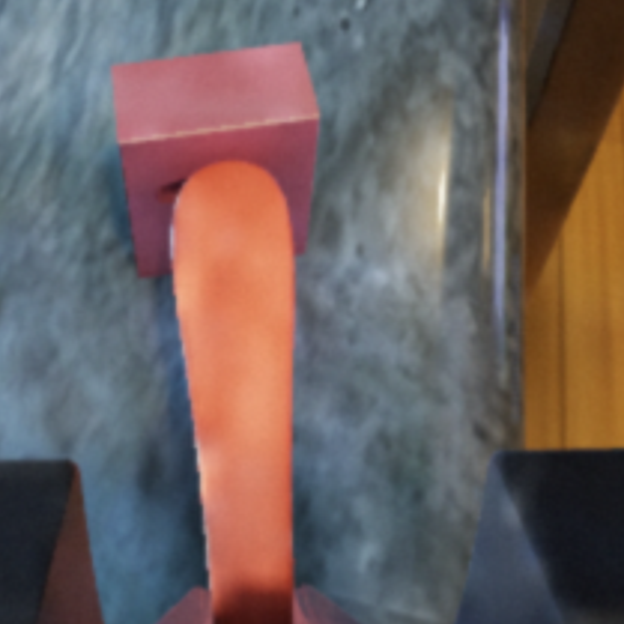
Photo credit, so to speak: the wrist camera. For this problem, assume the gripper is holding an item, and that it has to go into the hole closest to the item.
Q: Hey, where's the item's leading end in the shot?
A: [229, 165]
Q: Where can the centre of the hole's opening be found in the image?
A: [212, 185]
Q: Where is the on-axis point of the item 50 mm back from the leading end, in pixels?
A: [248, 447]
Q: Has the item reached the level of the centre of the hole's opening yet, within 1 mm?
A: yes
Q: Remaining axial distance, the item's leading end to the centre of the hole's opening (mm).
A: 0 mm
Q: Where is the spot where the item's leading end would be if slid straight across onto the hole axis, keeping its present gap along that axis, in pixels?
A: [212, 186]
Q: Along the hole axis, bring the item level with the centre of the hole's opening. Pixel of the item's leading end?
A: [228, 163]
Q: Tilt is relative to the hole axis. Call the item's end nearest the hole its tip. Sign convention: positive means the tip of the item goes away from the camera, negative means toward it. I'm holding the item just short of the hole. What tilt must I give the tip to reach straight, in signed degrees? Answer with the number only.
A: 6
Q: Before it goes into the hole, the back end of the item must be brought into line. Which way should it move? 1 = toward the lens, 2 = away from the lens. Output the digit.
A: 1
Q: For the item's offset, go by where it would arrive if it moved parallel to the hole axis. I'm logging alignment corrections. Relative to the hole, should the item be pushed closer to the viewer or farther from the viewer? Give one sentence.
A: It should be pushed farther from the viewer.
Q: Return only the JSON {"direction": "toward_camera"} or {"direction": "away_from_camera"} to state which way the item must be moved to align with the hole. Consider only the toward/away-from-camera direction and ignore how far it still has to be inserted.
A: {"direction": "away_from_camera"}
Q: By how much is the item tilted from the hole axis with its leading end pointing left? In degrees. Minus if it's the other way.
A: -6
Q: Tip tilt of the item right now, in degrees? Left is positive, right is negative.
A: -6°
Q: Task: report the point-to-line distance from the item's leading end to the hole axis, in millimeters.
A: 7 mm
